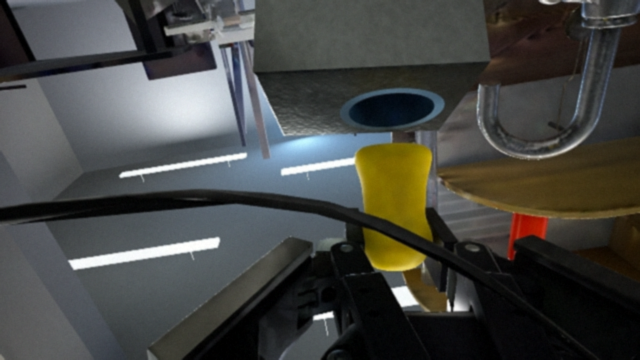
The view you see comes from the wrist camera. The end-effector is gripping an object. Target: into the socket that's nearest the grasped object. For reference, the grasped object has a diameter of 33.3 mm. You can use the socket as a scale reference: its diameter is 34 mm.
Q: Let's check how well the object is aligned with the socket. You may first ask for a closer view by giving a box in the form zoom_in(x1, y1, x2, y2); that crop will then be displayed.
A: zoom_in(240, 20, 550, 330)
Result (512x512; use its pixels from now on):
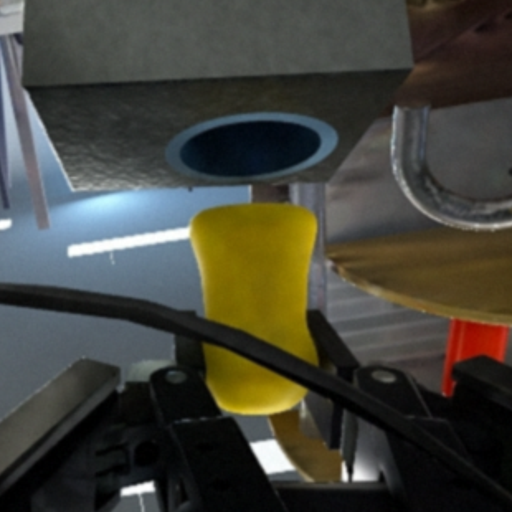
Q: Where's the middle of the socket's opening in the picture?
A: (248, 151)
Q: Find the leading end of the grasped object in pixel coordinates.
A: (250, 215)
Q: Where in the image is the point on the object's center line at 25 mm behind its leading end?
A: (253, 308)
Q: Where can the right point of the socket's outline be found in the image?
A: (321, 144)
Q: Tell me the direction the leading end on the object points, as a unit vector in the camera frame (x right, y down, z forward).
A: [0.00, -0.99, 0.12]
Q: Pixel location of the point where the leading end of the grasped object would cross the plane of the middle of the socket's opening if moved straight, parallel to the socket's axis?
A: (248, 175)
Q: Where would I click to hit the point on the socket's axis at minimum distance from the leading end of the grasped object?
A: (251, 195)
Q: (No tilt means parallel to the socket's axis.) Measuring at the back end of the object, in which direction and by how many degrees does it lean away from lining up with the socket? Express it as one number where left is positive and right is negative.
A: +2°
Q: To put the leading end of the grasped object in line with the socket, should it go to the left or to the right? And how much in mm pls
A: 0.4 mm right
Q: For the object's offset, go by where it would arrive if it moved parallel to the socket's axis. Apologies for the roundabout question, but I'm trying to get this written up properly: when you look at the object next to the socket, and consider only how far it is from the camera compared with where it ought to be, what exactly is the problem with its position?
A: It's too far from the camera
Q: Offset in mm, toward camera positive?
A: -16.3 mm
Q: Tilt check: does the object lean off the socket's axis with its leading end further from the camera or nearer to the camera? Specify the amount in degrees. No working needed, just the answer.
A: 5° nearer
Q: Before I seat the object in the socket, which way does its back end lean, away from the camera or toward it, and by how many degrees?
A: Away from the camera, by 5 degrees.
